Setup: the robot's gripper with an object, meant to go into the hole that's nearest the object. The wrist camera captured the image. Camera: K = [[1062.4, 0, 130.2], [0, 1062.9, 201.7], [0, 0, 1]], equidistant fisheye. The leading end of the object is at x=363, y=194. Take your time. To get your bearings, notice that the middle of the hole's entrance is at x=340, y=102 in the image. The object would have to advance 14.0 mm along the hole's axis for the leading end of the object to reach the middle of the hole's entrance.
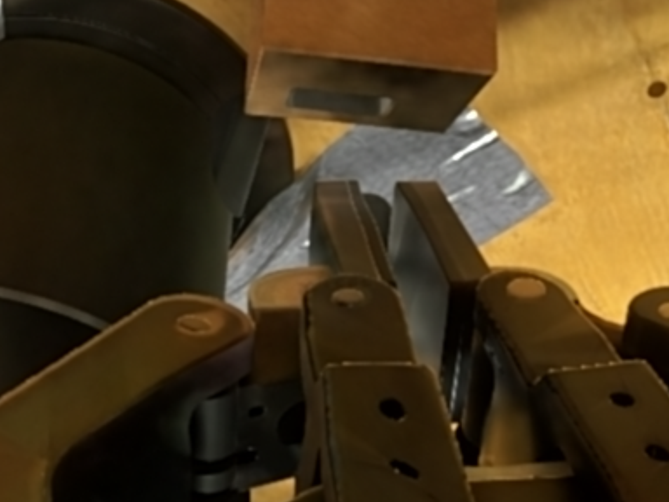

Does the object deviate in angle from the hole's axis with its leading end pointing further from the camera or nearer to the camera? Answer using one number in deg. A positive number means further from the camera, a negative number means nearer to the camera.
1
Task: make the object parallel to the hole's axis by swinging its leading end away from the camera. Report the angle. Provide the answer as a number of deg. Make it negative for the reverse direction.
-1
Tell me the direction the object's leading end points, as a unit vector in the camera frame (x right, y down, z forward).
[0.01, -0.96, 0.27]
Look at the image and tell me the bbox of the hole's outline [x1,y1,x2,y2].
[289, 88, 393, 116]
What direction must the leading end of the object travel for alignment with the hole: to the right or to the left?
Left
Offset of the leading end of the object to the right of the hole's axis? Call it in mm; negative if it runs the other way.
4.6
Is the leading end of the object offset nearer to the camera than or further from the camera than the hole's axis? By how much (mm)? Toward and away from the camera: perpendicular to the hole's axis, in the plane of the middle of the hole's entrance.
5.7 mm further
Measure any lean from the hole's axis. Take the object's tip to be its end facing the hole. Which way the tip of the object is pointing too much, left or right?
It points too much to the left.
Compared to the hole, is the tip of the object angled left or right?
Left.
